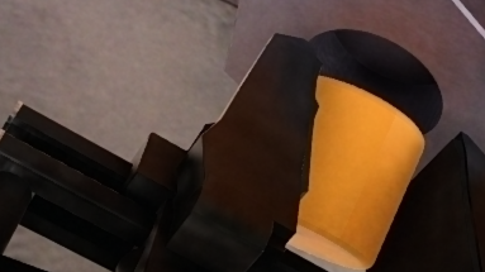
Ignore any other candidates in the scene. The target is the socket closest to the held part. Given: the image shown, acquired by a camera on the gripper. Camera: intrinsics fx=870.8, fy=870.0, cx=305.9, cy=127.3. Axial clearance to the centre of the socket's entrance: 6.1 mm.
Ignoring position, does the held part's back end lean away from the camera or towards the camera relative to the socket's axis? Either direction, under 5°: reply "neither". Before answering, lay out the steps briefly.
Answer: If it were straight, the held part would be seen about 53° from end-on
It's seen about 72° from end-on
Its back end leans 72 - 53 = 19° away from the camera, so its leading end points towards the camera
=> away
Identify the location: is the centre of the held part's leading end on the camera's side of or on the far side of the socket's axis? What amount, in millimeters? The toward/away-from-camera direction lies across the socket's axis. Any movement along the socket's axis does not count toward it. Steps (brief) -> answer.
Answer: Leading end at (356, 111), socket at (369, 87)
Gap along the axis ≈ 6.1 mm
Pushed straight in, it lands at (368, 88)
Its miss has a component of 1.3 px away from the camera
Scale that way ≈ 3.46 px/mm
Offset = 1.3 / 3.46 = 0.4 mm
=> 0.4 mm to the far side
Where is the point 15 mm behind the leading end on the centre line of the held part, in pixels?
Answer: (321, 185)
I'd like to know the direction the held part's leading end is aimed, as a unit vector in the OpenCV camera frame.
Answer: [0.42, -0.87, 0.27]
